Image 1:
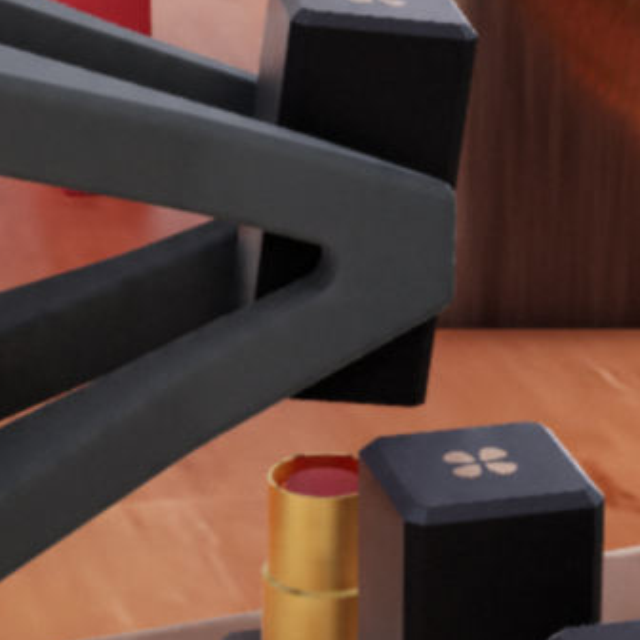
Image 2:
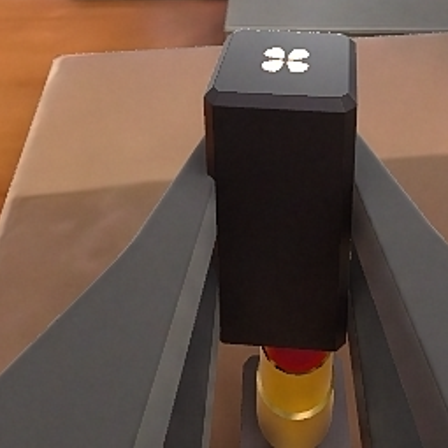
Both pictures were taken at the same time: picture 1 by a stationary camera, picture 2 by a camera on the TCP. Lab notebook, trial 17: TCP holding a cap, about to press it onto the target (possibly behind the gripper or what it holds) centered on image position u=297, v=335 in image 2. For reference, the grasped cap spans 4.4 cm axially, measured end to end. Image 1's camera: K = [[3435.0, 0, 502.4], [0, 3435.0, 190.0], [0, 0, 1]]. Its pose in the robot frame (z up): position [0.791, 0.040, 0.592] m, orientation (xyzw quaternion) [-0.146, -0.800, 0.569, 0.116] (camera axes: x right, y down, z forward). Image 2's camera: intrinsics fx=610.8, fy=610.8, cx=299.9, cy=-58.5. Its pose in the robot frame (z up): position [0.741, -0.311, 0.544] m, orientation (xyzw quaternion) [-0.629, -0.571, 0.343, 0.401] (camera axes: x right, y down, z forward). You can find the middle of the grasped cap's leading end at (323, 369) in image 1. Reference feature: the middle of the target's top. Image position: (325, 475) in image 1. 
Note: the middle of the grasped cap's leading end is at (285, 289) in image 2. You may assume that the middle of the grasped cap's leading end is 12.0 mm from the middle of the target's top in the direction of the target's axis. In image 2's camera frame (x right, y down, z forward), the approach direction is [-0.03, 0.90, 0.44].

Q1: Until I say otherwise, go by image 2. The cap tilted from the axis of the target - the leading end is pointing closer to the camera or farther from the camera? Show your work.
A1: If it were straight, the cap would be seen about 34° from end-on
It's seen about 42° from end-on
Its back end leans 42 - 34 = 8° farther from the camera, so its leading end points closer to the camera
Answer: Closer

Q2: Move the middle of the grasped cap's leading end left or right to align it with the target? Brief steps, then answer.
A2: Leading end at (285, 289), target at (297, 335)
Gap along the axis ≈ 12.0 mm
Pushed straight on, it lands at (284, 333)
Its miss has a component of 13.3 px left
Scale that way ≈ 5.64 px/mm
Offset = 13.3 / 5.64 = 2.4 mm
Answer: Right

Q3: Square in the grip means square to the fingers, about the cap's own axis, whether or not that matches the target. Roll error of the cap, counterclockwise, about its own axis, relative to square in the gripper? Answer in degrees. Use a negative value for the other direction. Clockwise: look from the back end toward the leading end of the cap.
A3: -7

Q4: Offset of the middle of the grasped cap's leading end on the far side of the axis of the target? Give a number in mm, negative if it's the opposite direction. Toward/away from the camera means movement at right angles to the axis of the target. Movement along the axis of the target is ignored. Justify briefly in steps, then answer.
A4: Image 2: leading end at (285, 289), target at (297, 335)
Image 1: leading end at (323, 369), target at (325, 475)
Let g be the gap along the axis, d the offset away from image 2's camera, and s the offset to the right in image 2
s ≈ -2.4 mm
In image 2 it looks 6.4 mm out along the axis: 0.51 g + 0.86 d + 0.02 s = 6.4
In image 1 it looks 12.0 mm out along the axis: 0.92 g + 0.08 d - 0.39 s = 12.0
Solving: g = 12.0 mm, d = 0.4 mm
Answer: 0.4
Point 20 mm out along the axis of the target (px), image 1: (325, 311)
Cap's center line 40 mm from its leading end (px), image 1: (369, 30)
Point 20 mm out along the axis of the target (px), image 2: (300, 260)
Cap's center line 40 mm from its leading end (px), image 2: (285, 83)
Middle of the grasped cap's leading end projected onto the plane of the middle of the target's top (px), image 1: (323, 467)
